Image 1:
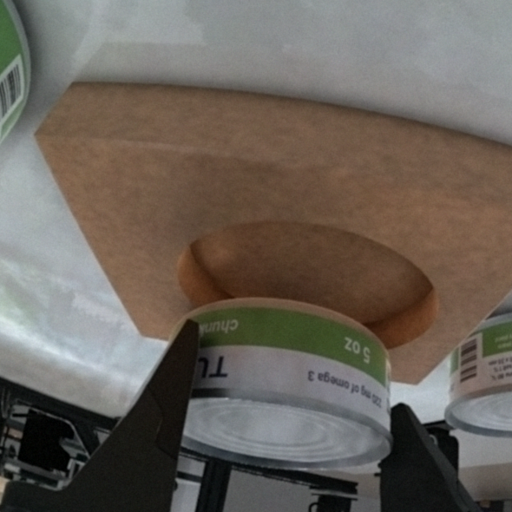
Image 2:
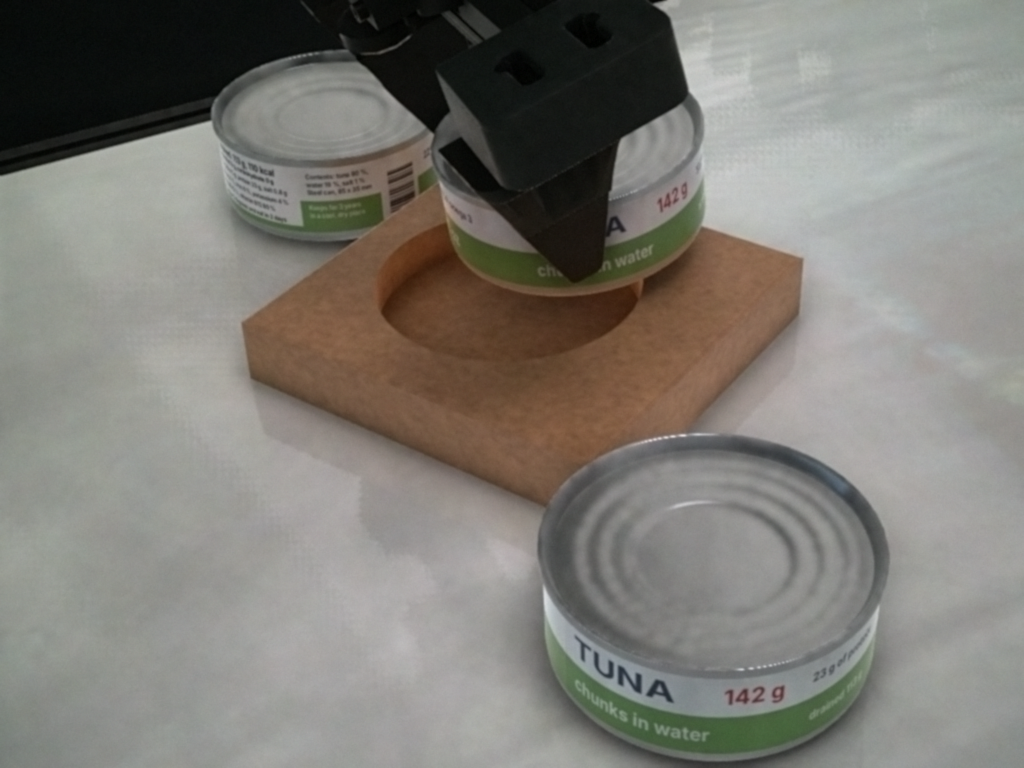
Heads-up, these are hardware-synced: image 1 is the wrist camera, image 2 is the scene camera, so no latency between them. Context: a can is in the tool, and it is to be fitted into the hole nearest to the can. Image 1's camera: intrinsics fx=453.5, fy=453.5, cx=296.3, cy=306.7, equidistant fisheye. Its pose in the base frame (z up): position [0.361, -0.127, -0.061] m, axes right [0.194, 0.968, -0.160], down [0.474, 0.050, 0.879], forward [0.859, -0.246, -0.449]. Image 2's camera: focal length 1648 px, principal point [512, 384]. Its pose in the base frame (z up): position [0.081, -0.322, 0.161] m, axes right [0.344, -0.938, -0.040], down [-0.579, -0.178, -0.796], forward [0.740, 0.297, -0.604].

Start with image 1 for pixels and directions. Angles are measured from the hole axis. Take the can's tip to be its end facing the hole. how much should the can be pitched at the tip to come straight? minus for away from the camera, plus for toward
+5.3°
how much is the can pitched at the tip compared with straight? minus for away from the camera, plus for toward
-5.3°
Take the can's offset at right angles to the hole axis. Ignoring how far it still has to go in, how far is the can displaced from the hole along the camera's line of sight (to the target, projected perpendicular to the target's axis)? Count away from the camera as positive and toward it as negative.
+31.4 mm
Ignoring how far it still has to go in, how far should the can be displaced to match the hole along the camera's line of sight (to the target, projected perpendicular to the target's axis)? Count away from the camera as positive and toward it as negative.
-31.4 mm
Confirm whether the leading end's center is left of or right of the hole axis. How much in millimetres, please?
5.5 mm left
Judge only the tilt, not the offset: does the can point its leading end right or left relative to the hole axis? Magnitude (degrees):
2.9° left
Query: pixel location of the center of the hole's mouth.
[305, 303]
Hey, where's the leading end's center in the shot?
[279, 354]
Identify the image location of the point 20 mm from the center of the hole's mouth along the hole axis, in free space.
[295, 361]
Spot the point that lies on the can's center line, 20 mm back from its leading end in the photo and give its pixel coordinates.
[273, 403]
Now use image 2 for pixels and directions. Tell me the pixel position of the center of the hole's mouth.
[508, 281]
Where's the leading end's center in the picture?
[578, 223]
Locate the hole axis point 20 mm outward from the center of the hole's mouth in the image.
[505, 227]
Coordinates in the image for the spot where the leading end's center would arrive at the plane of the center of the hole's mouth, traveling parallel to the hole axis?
[578, 241]
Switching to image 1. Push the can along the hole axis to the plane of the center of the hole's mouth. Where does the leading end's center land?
[283, 337]
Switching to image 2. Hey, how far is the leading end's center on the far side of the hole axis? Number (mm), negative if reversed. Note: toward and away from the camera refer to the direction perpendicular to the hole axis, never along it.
+22.0
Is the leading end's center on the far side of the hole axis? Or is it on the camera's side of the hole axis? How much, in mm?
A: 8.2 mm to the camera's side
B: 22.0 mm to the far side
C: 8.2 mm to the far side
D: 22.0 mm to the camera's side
B
